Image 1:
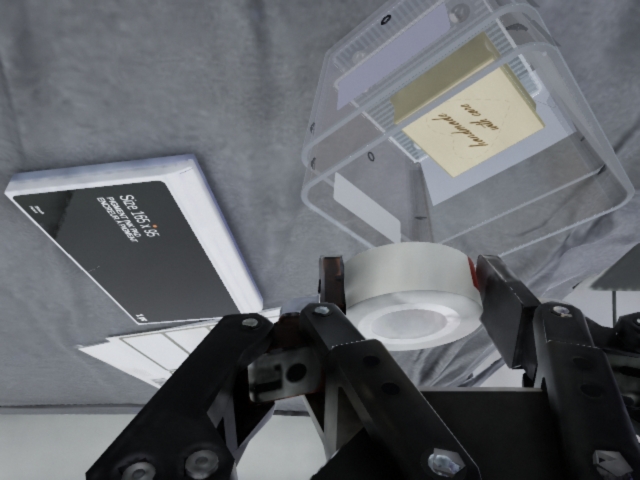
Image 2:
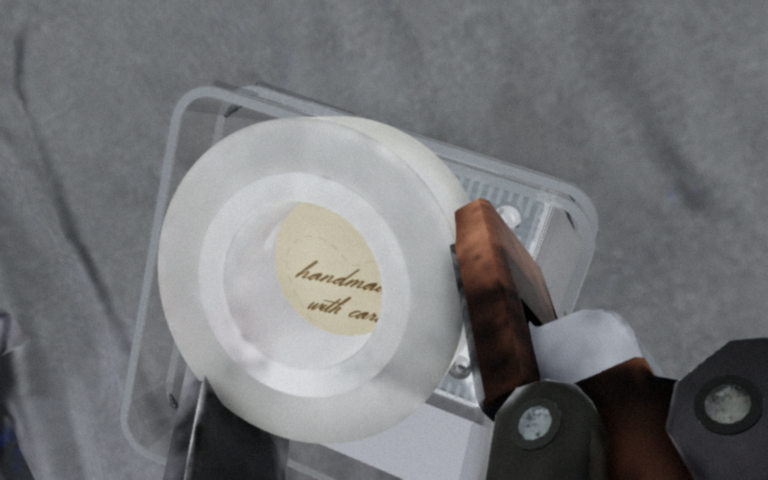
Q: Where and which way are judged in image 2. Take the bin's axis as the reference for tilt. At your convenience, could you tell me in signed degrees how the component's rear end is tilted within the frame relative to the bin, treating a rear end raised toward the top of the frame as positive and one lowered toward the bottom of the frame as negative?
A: +2°
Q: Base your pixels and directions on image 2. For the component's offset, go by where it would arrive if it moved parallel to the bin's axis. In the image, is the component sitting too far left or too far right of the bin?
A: Right
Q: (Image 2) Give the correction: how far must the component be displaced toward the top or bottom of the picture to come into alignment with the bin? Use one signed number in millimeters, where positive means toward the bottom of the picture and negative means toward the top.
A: +27 mm
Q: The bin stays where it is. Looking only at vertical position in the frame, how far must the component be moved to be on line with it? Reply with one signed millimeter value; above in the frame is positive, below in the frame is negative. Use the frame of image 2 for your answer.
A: -27 mm
